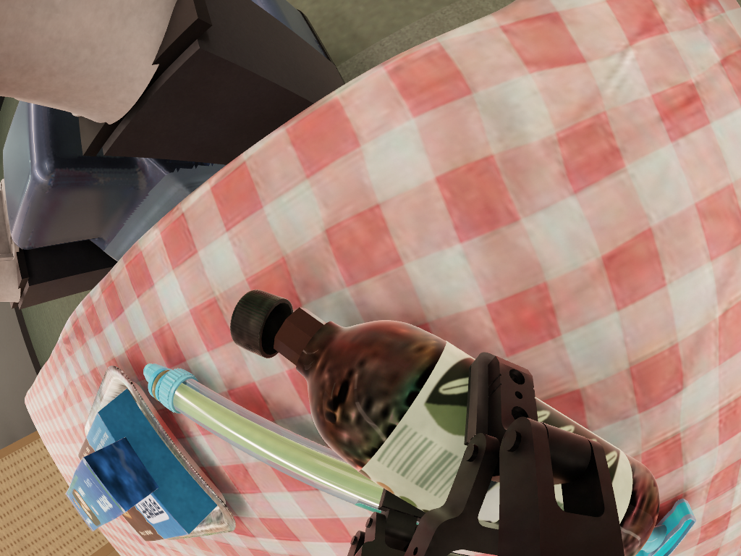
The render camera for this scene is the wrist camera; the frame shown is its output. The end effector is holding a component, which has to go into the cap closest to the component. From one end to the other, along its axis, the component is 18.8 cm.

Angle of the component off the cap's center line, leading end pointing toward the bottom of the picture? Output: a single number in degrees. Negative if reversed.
-15.8
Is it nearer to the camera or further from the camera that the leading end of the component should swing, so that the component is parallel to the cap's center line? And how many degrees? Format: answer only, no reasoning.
6.3° further
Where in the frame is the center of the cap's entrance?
[277, 329]
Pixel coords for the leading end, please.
[289, 328]
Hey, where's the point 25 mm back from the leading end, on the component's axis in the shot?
[334, 360]
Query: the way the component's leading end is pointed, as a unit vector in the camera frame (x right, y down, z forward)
[-0.82, -0.52, 0.22]
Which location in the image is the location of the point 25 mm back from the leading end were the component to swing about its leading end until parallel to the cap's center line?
[340, 345]
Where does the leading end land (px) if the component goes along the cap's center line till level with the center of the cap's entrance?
[279, 324]
